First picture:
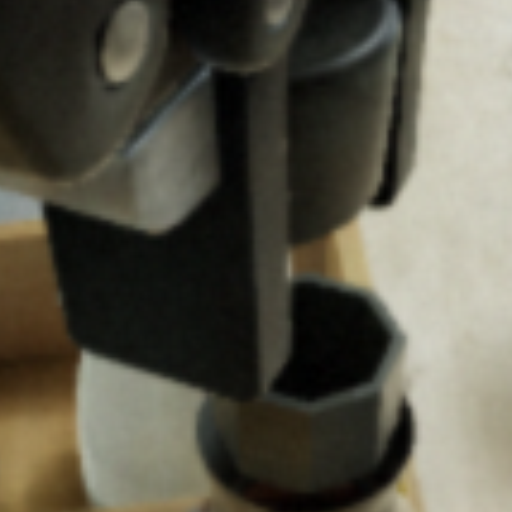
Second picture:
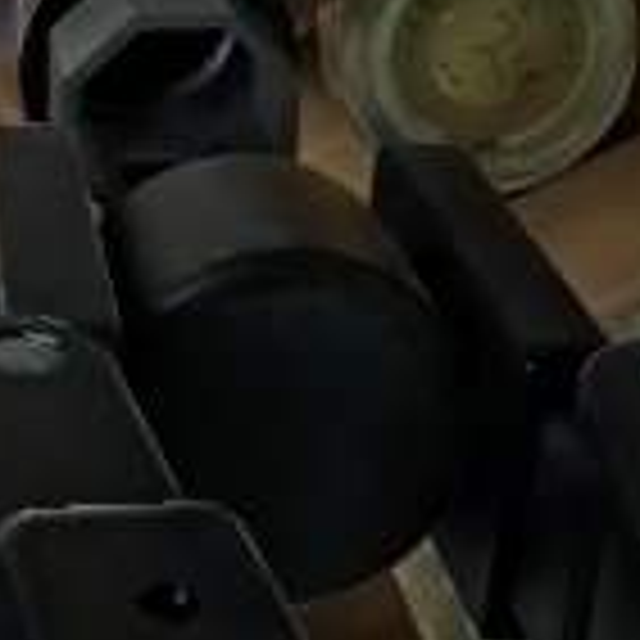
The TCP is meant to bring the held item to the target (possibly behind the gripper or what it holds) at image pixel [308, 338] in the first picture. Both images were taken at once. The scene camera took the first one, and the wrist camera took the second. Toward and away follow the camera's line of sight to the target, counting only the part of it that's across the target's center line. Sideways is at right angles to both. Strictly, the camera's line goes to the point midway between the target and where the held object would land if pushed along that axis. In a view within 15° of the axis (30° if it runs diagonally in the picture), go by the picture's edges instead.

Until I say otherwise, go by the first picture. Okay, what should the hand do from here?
Move the held item 7 mm to the right and 2 mm toward the viewer. Then push it straight on.
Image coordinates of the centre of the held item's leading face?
(247, 166)
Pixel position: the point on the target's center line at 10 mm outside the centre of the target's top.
(310, 272)
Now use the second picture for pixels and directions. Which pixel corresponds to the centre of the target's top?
(180, 126)
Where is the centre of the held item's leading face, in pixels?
(235, 315)
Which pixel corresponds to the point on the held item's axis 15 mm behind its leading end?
(274, 415)
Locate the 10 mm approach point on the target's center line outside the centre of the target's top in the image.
(198, 170)
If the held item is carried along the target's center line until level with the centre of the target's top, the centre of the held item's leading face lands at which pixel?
(189, 199)
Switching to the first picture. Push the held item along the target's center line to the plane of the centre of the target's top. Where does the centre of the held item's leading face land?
(249, 328)
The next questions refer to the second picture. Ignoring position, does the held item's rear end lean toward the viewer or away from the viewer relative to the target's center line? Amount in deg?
away, 1 deg
